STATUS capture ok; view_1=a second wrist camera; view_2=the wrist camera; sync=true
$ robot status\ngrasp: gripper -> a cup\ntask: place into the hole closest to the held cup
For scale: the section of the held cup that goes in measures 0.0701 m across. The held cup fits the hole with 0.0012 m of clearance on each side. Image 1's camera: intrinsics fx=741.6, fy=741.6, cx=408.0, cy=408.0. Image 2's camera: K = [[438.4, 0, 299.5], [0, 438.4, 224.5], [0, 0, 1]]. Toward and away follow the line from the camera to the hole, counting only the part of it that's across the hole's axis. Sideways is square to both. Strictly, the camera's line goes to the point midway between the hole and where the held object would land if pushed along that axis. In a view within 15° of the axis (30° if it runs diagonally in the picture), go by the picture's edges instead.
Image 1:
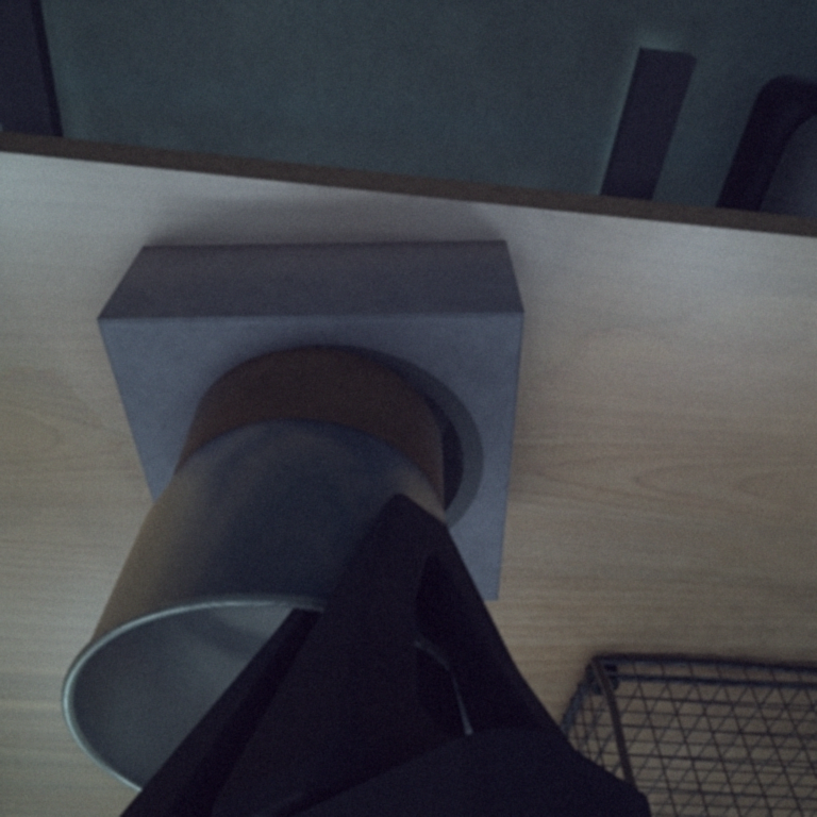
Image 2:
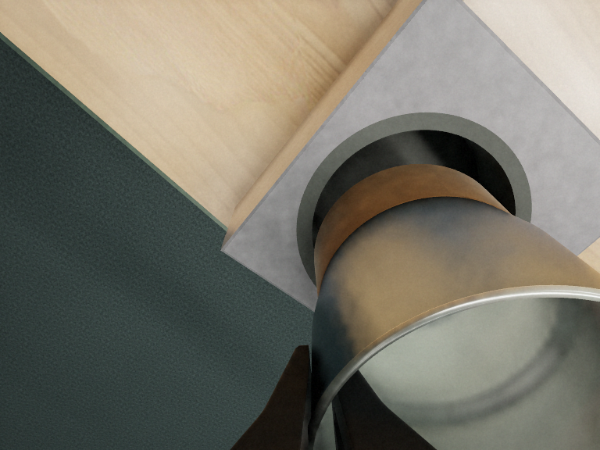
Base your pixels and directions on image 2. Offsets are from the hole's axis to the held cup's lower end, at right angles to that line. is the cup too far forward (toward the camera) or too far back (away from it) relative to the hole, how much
too far back, 7.4 mm
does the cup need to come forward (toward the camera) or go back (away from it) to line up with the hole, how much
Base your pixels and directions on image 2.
forward, 7.4 mm
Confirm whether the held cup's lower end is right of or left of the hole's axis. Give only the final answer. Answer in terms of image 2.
Left
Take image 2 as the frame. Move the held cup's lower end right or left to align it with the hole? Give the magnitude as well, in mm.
Right, 5.2 mm
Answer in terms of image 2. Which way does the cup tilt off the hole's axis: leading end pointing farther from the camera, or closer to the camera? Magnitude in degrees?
Closer, 0.5°
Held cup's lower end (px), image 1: (317, 451)
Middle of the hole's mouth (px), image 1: (337, 468)
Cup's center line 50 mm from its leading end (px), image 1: (296, 595)
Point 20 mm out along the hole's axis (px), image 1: (332, 518)
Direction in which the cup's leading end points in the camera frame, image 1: [0.00, -0.60, 0.80]
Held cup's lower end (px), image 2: (408, 254)
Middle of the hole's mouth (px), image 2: (412, 230)
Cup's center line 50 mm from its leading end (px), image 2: (452, 347)
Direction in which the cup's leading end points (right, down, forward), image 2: [-0.01, -0.43, 0.90]
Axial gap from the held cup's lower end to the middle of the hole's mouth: 1.4 mm
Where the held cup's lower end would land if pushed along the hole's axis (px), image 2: (407, 252)
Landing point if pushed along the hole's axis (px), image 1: (317, 448)
